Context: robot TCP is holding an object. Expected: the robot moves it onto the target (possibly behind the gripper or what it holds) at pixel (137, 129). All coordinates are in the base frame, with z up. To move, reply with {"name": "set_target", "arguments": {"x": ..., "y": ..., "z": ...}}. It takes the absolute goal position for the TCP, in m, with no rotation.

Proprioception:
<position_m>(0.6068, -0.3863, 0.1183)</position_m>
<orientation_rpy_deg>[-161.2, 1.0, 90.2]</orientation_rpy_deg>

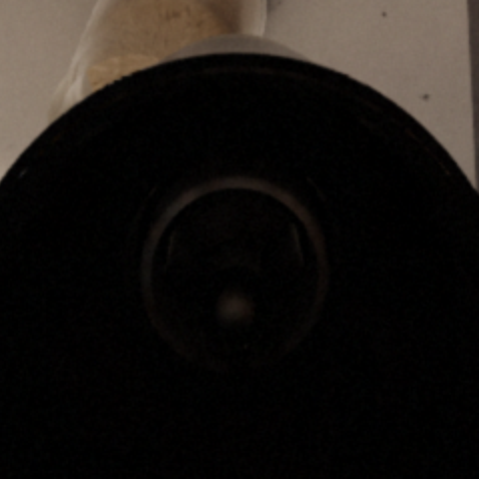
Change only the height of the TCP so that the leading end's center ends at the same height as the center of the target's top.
{"name": "set_target", "arguments": {"x": 0.6068, "y": -0.3863, "z": 0.1131}}

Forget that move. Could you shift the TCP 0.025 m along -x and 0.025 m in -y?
{"name": "set_target", "arguments": {"x": 0.5818, "y": -0.4113, "z": 0.1183}}

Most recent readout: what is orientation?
[-161.2, 1.0, 90.2]
